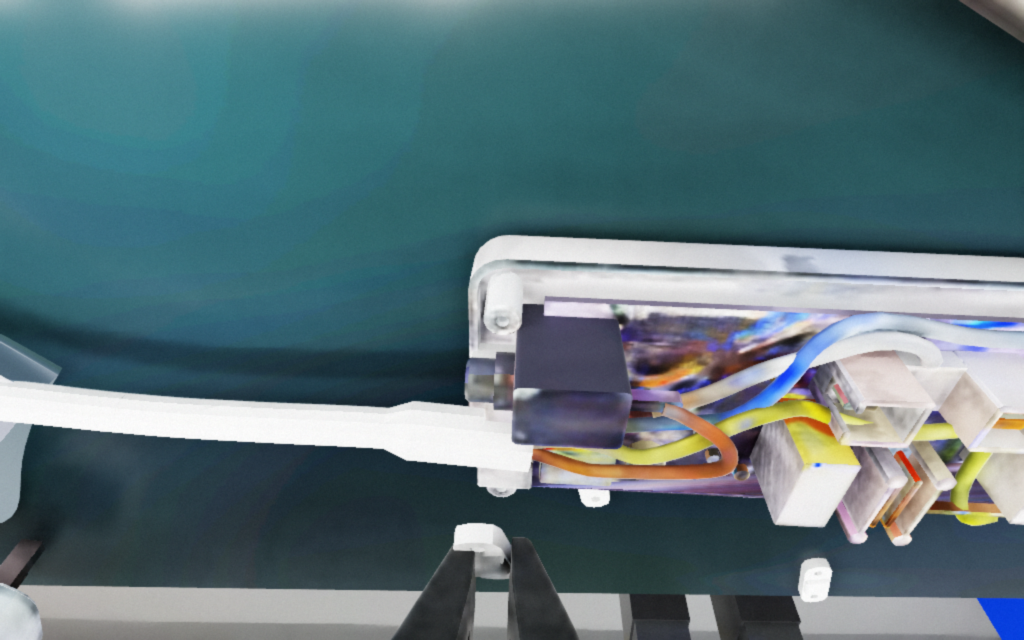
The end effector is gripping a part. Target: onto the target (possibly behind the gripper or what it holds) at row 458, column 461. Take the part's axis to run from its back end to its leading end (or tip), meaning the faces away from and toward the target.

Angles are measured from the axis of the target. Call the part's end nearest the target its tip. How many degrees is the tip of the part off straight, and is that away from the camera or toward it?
14°, toward the camera

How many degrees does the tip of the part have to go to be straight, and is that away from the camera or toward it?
14°, away from the camera

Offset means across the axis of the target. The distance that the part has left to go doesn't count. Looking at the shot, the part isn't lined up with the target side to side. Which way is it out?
Right

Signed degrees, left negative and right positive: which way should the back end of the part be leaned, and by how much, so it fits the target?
-2°

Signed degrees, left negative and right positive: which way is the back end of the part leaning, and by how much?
+2°
